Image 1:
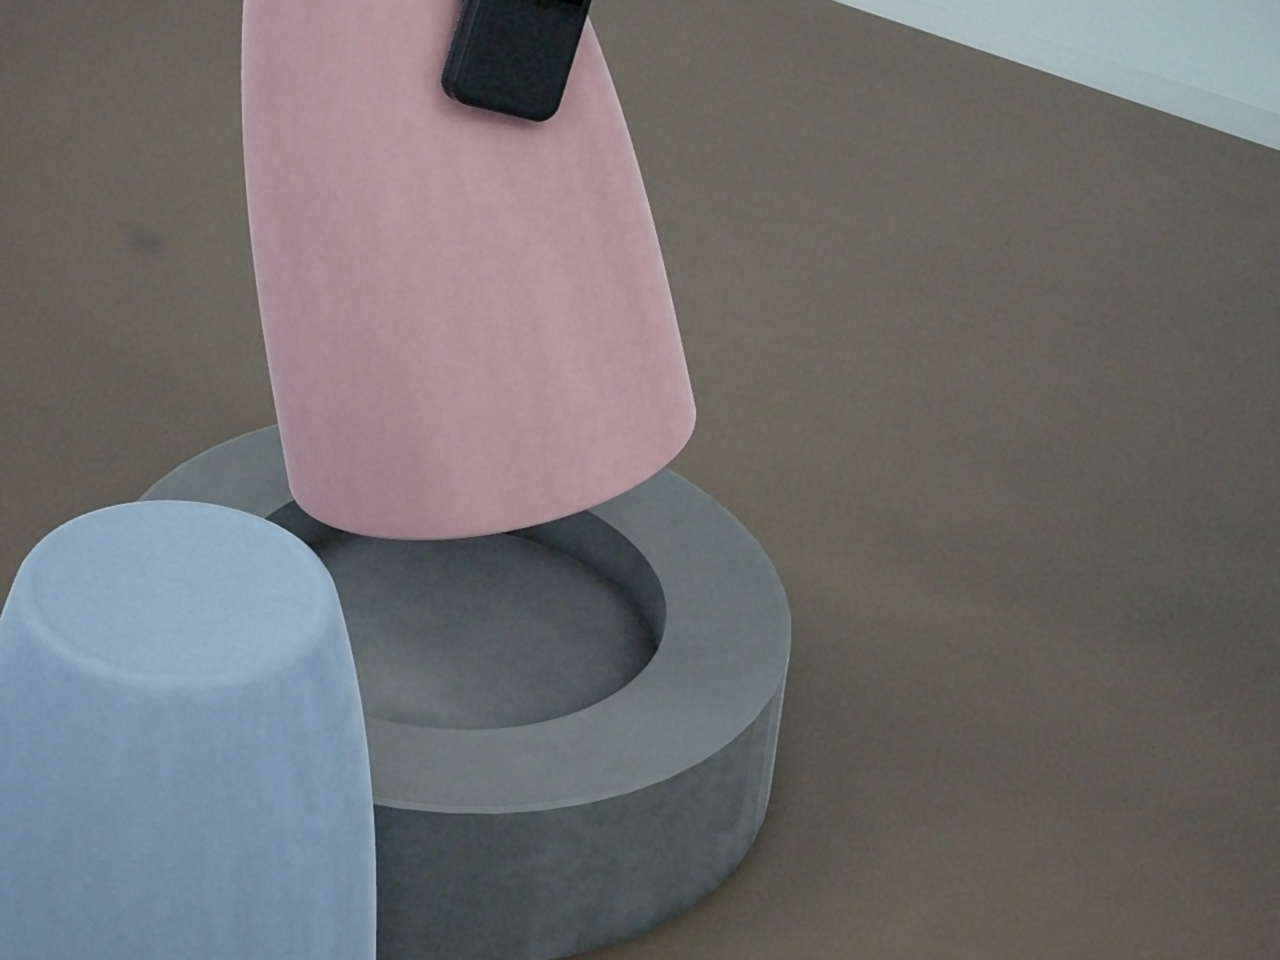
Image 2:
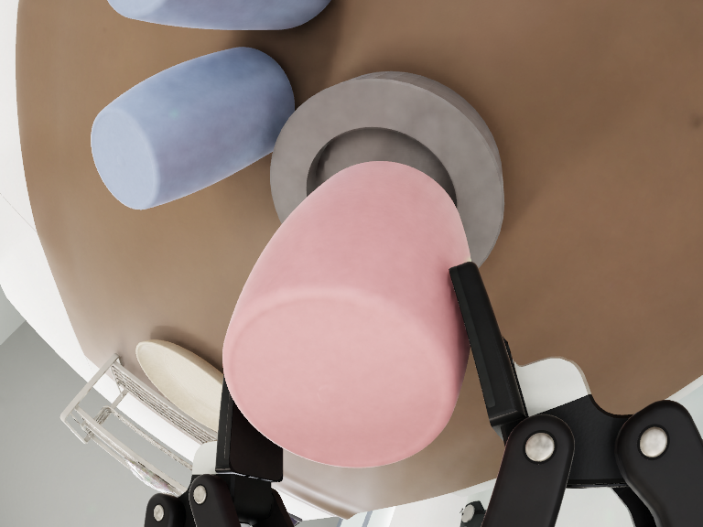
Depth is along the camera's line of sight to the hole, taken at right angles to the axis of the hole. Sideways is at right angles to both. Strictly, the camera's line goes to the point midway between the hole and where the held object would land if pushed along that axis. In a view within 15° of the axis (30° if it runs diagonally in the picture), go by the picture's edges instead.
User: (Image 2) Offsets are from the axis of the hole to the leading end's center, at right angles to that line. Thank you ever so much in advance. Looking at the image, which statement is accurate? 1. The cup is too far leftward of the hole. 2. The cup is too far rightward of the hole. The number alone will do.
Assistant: 2
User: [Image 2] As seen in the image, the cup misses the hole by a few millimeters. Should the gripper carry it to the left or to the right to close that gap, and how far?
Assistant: To the left, 11.3 mm
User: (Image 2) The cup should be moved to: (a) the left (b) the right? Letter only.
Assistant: a
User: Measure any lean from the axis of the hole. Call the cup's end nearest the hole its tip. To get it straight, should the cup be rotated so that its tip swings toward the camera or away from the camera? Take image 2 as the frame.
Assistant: Toward the camera
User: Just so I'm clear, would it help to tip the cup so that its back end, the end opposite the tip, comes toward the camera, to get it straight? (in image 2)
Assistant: No
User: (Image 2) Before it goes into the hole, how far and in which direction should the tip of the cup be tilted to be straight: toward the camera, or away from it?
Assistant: 18° toward the camera
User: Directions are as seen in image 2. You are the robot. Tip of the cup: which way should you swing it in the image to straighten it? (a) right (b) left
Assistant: a
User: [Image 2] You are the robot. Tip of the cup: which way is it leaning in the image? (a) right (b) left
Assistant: b
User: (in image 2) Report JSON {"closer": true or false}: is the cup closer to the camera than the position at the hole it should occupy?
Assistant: {"closer": false}
